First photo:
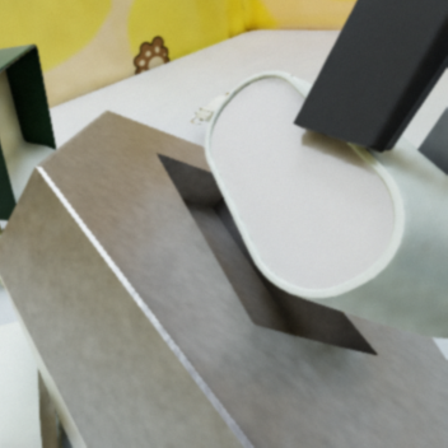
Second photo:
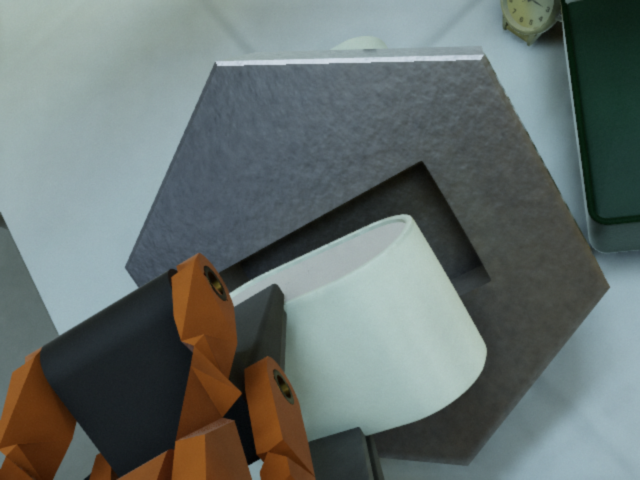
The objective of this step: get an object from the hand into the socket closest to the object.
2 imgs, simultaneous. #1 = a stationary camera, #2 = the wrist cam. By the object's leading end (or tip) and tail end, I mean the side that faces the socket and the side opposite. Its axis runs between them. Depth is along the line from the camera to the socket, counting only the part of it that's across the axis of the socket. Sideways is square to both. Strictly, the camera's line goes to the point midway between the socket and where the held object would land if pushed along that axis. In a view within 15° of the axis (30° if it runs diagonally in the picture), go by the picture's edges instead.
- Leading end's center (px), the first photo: (275, 223)
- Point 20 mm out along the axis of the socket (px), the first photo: (283, 189)
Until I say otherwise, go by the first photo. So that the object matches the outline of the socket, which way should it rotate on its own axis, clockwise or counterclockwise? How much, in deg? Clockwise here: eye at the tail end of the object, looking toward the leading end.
1° counterclockwise
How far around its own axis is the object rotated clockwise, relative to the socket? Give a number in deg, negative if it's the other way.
1
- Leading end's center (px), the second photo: (349, 306)
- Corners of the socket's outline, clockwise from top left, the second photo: (217, 273), (422, 159), (493, 281), (286, 378)
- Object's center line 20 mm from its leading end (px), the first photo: (327, 186)
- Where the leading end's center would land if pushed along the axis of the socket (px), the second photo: (353, 295)
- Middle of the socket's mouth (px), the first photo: (242, 231)
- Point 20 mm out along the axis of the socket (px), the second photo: (338, 303)
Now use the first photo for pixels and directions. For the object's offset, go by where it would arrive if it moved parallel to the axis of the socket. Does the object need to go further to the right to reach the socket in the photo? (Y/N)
N
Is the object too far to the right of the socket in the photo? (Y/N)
Y
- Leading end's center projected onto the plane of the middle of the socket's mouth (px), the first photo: (258, 240)
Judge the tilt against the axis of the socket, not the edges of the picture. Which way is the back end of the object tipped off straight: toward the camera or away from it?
The back end is tipped toward the camera.
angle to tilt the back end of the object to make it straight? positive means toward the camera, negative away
-5°
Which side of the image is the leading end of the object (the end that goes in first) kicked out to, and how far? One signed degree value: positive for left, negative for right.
8°
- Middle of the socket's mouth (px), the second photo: (349, 277)
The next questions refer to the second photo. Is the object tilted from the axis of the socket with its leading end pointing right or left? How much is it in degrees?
5° right
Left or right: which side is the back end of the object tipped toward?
Left
